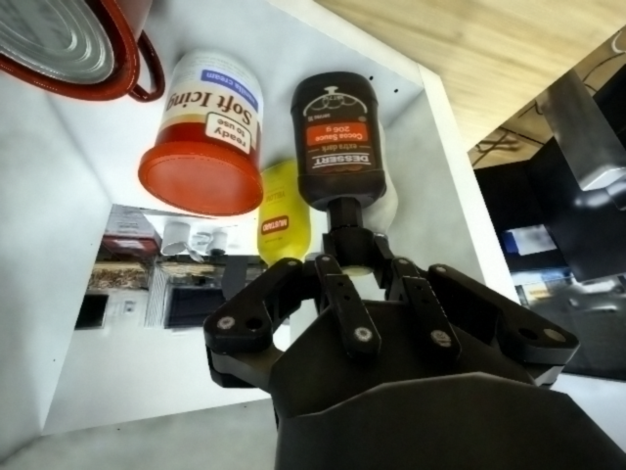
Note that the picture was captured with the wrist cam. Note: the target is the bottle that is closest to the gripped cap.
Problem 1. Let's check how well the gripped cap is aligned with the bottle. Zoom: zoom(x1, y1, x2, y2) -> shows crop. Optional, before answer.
zoom(320, 200, 420, 300)
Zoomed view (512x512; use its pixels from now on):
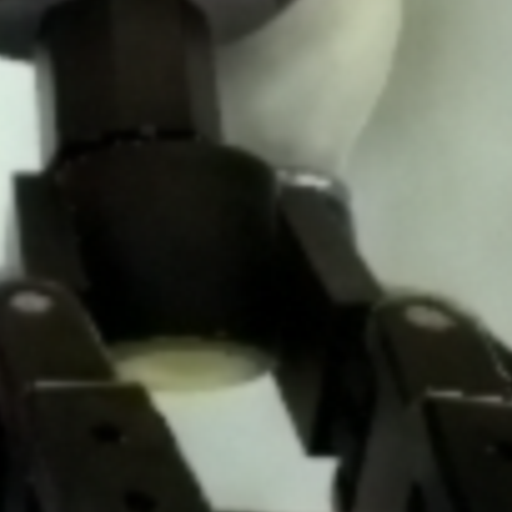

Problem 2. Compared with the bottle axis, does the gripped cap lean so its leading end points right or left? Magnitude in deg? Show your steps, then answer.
Leading end at (162, 188)
20 mm back along its center line: (168, 323)
If it were straight, that would be at (177, 325)
The difference has a component of 8.3 px left
At about 7.47 px/mm, that's 8.3 / 7.47 = 1.1 mm
Its tail end leans asin(1.1 / 20) = 3° that way, so its leading end points right
Final answer: 3 deg right

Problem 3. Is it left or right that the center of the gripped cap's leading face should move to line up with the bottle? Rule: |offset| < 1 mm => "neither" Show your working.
Leading end at (162, 188), bottle at (132, 163)
Gap along the axis ≈ 4.7 mm
Pushed straight on, it lands at (159, 158)
Its miss has a component of 27.9 px right
Scale that way ≈ 7.01 px/mm
Offset = 27.9 / 7.01 = 4.0 mm
Final answer: Left
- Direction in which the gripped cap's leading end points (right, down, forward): [0.03, -0.91, 0.42]
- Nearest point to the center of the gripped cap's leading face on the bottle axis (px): (135, 193)
